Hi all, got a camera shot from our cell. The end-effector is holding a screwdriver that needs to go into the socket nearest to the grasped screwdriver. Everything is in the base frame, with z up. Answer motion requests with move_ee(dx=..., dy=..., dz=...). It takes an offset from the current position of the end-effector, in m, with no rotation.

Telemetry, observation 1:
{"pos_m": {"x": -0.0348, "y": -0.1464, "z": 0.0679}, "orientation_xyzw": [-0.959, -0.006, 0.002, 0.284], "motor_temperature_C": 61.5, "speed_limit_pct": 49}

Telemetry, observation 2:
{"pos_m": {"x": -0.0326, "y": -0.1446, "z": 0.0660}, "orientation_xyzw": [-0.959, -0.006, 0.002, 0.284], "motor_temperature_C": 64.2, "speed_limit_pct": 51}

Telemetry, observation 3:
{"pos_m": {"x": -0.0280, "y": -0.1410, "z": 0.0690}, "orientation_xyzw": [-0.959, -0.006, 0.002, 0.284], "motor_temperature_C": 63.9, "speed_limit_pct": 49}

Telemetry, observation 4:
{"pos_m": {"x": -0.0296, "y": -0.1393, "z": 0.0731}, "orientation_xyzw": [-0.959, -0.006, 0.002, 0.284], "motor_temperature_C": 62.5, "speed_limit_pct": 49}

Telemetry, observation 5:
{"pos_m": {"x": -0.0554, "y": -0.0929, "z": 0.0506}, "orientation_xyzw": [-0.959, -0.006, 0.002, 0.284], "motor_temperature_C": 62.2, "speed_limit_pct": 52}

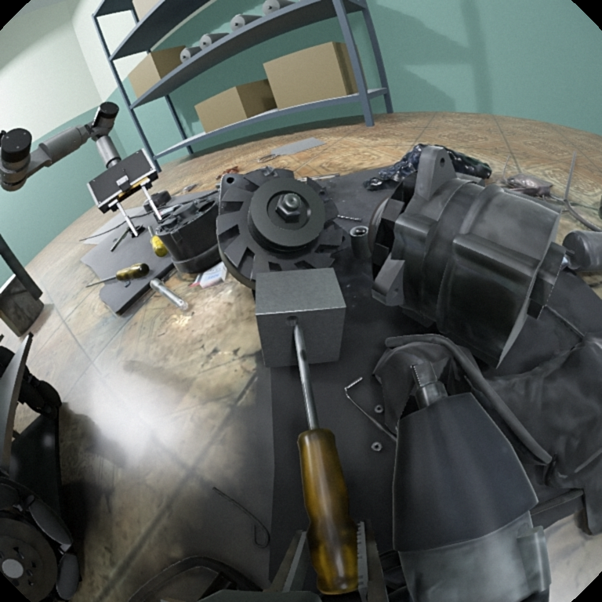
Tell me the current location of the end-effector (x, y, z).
{"x": -0.0554, "y": -0.0929, "z": 0.0506}
